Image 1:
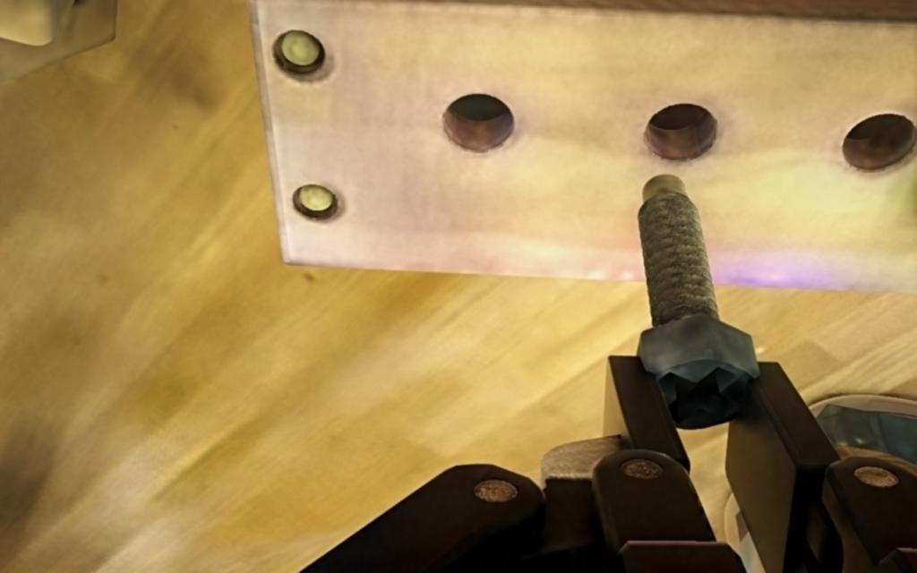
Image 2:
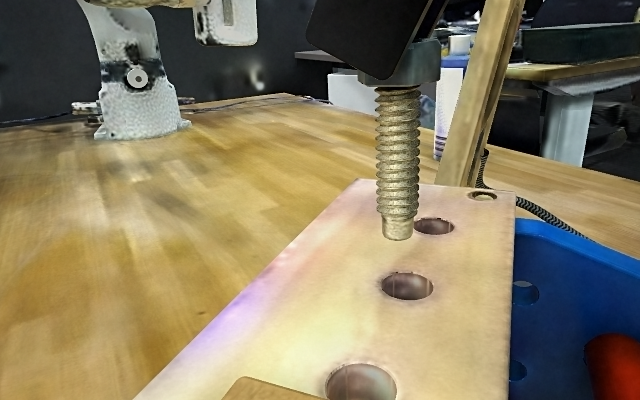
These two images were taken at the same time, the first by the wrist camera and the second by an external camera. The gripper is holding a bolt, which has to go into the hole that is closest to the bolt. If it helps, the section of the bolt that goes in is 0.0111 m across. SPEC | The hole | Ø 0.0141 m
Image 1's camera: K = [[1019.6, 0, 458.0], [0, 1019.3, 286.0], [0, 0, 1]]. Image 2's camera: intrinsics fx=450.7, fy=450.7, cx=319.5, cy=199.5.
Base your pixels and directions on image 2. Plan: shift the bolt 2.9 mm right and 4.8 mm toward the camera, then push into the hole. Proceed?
Yes. It's already straight, so go ahead.
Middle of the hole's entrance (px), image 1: (680,133)
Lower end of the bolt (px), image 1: (663,188)
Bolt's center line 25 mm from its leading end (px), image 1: (678,280)
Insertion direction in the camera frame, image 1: [0.04, -0.72, 0.70]
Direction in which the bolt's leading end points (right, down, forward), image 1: [0.03, -0.72, 0.69]
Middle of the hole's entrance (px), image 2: (407,284)
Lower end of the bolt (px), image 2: (397,235)
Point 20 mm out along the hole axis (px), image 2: (408,218)
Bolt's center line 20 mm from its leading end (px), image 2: (397,166)
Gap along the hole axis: 12.9 mm
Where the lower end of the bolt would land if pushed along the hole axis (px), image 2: (396,275)
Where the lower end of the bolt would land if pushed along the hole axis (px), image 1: (657,148)
